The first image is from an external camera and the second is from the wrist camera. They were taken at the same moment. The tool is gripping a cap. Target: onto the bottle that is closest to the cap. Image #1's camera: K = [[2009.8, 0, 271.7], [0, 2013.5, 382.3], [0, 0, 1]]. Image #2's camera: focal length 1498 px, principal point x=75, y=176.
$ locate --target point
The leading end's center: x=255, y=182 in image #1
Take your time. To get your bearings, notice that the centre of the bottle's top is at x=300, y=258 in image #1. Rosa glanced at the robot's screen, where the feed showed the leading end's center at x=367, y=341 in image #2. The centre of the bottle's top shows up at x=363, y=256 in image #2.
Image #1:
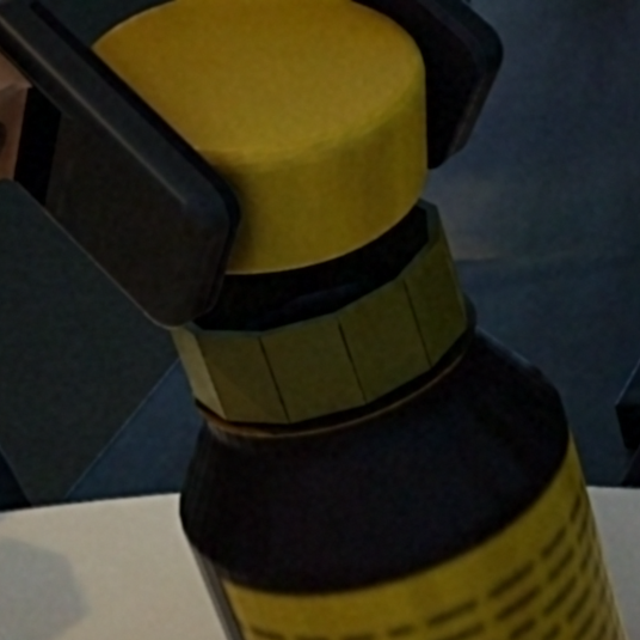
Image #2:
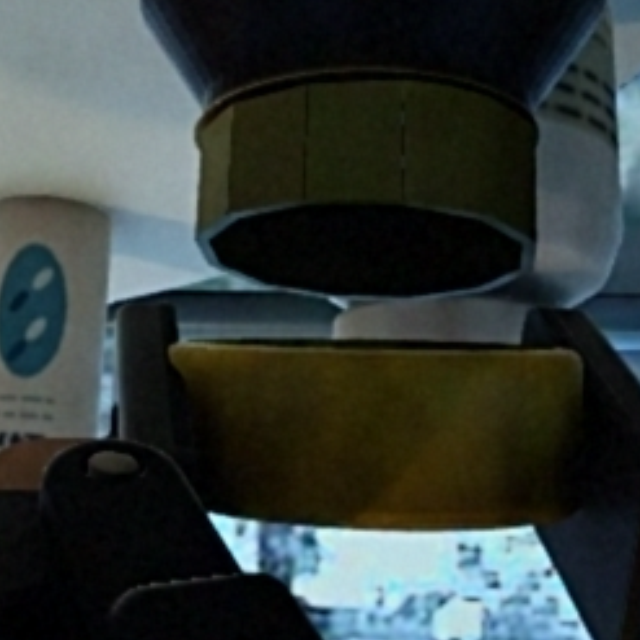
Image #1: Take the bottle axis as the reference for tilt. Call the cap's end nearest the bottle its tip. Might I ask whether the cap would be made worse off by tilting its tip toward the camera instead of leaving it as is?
No

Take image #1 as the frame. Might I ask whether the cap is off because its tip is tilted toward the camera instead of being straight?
No

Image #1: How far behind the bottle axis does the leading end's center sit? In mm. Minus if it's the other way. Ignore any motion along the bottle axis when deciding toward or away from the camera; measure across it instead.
2.7

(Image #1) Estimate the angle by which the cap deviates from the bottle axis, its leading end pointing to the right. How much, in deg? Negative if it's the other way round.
-12

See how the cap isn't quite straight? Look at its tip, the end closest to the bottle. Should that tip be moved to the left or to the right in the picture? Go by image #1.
Right

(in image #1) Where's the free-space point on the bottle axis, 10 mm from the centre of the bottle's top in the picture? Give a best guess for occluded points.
x=276, y=187

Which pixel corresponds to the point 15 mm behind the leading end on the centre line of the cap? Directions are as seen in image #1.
x=246, y=74

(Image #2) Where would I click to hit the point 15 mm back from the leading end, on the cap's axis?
x=366, y=489

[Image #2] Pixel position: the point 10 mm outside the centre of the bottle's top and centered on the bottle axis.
x=362, y=347

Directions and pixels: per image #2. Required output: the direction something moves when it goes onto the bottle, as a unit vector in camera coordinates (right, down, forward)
[0.08, -0.94, 0.34]

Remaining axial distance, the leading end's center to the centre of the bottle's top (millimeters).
10.3 mm

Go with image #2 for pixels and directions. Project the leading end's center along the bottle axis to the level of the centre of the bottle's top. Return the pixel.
x=368, y=246

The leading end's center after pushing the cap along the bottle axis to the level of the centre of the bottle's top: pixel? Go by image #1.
x=280, y=255
